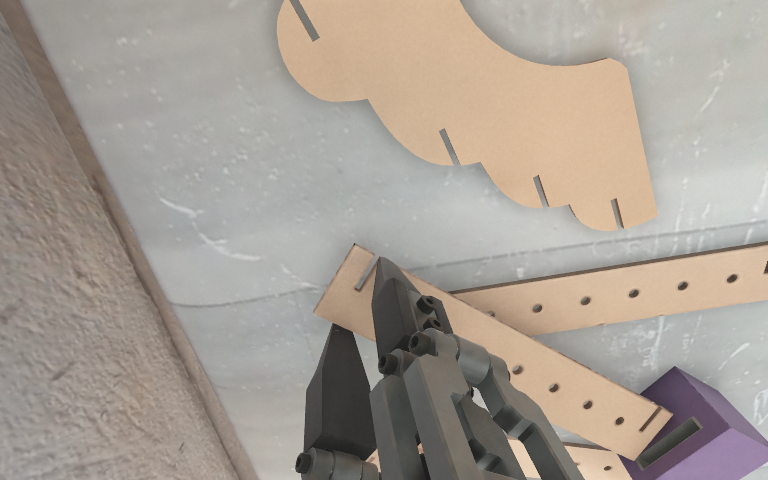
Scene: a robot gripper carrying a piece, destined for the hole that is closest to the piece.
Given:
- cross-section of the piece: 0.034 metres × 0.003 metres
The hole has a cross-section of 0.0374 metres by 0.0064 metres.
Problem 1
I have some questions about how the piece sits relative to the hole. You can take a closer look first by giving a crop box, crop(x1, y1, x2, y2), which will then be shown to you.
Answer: crop(420, 190, 710, 480)
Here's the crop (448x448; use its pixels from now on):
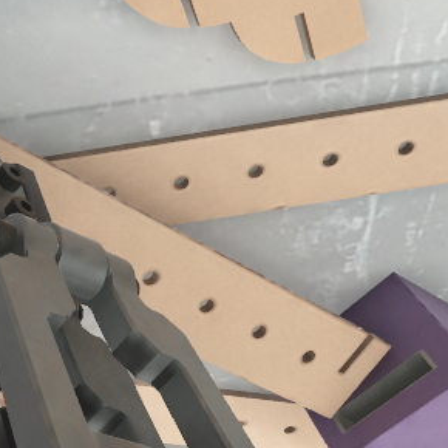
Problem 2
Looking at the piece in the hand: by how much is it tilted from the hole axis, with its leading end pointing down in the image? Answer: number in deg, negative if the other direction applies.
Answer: 0
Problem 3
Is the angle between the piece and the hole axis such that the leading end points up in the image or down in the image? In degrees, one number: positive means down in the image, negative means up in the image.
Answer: 0
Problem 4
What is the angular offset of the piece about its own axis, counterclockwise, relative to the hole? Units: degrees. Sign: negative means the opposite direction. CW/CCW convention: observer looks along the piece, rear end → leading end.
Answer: 12
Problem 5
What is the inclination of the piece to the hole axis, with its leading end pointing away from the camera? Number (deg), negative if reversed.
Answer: 0
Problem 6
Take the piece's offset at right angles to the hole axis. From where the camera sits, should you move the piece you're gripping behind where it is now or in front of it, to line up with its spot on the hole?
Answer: In front
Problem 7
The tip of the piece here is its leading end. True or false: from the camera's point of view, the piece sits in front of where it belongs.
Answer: False
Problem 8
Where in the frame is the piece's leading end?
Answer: [357, 379]
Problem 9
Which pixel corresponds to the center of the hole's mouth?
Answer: [381, 392]
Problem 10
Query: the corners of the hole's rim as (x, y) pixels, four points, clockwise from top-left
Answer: [334, 413], [419, 352], [433, 369], [345, 431]
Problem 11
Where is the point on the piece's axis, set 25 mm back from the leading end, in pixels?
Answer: [309, 356]
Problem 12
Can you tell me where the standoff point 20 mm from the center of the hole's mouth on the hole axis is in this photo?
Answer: [343, 373]
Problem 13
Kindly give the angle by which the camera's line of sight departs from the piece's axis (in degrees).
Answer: 35
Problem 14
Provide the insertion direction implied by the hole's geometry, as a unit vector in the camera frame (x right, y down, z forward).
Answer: [0.85, 0.45, 0.28]
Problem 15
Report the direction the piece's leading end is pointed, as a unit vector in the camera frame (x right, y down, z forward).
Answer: [0.84, 0.46, 0.28]
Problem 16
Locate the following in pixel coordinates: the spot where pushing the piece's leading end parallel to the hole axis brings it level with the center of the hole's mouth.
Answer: [364, 383]
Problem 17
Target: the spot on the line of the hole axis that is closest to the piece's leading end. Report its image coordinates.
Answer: [374, 389]
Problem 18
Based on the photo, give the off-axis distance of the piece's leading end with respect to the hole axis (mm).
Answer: 6.4
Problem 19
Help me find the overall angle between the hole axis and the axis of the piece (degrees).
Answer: 0
